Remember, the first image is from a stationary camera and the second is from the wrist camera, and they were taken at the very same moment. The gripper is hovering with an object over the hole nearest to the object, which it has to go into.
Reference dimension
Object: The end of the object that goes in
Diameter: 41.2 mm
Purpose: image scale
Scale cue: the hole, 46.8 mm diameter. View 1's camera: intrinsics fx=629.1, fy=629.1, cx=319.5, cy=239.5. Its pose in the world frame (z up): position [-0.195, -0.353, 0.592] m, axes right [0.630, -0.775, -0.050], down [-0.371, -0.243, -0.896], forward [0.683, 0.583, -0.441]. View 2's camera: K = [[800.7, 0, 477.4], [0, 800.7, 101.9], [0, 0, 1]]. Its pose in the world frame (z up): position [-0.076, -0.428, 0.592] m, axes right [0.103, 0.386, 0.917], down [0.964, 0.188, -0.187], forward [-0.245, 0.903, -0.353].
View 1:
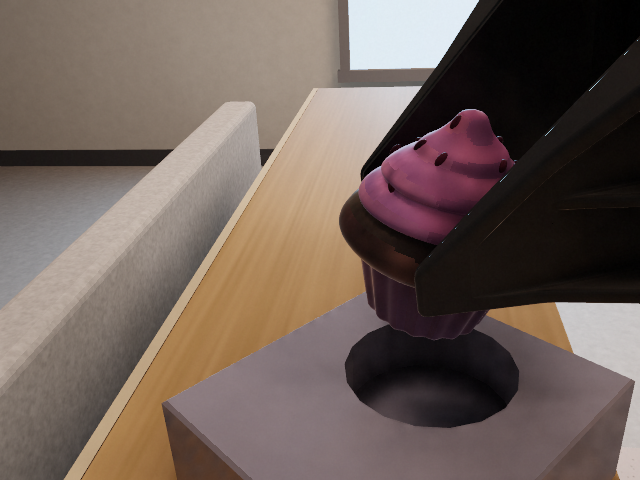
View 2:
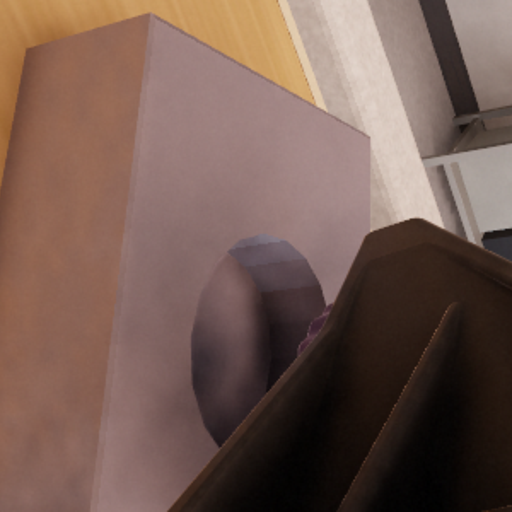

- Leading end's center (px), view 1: [422, 305]
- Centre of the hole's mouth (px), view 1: [430, 367]
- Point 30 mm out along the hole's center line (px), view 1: [433, 270]
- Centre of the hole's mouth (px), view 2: [269, 346]
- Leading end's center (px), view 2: [344, 377]
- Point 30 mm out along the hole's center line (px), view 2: [396, 334]
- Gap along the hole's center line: 13.0 mm
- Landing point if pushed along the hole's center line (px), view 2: [292, 381]
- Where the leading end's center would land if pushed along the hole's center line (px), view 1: [421, 344]
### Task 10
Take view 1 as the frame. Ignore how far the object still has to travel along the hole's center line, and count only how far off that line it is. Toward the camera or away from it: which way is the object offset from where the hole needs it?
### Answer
Away
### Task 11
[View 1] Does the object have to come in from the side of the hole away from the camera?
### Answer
Yes
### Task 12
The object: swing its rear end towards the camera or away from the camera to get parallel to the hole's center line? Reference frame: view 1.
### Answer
Away
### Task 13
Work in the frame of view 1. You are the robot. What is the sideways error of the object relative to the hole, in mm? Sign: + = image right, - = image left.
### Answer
-2.6 mm
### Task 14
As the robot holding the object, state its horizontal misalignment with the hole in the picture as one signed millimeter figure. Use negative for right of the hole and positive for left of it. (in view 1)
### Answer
+2.6 mm
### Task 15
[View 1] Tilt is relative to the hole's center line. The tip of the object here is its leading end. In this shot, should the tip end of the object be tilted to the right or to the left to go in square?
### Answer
It should be tilted to the right.
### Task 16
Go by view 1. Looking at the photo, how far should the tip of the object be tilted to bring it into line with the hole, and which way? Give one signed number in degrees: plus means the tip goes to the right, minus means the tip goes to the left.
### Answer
10.1°
